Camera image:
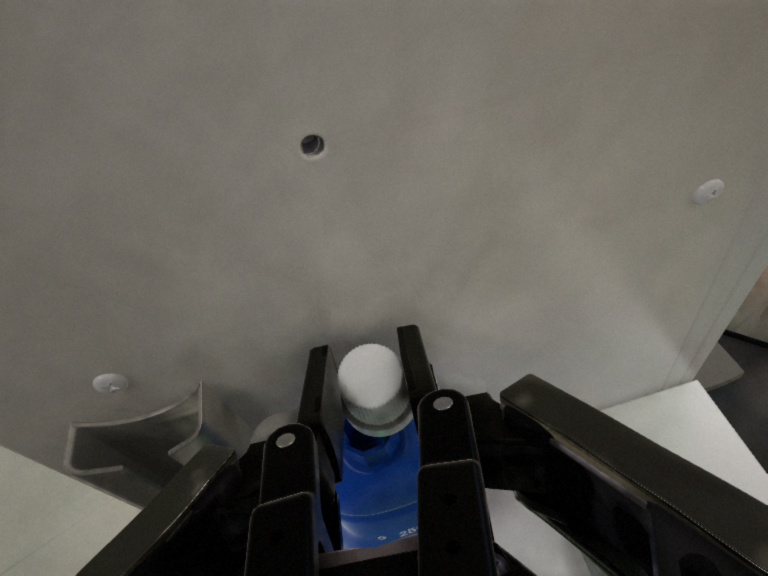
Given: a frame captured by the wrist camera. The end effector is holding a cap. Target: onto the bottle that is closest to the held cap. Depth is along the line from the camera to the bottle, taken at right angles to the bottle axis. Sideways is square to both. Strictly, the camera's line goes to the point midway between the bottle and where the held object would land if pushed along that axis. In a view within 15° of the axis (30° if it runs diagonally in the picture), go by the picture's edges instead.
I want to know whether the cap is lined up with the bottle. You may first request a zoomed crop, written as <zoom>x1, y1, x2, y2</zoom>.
<zoom>340, 320, 500, 480</zoom>
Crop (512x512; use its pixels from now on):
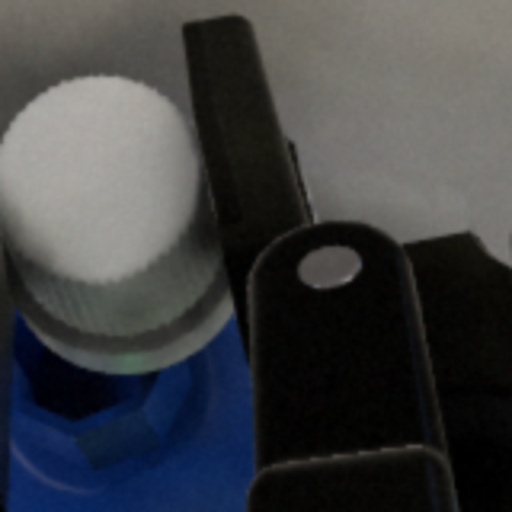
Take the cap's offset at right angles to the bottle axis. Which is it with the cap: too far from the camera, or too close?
Too far from the camera, 1.2 mm.
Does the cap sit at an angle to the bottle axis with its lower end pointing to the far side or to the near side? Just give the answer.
far side
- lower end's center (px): (127, 249)
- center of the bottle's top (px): (82, 342)
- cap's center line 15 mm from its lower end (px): (105, 202)
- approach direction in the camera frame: [0.19, 0.60, 0.78]
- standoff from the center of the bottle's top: 11.2 mm
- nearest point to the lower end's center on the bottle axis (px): (57, 299)
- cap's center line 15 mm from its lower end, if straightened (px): (96, 181)
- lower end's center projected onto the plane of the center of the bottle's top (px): (147, 294)
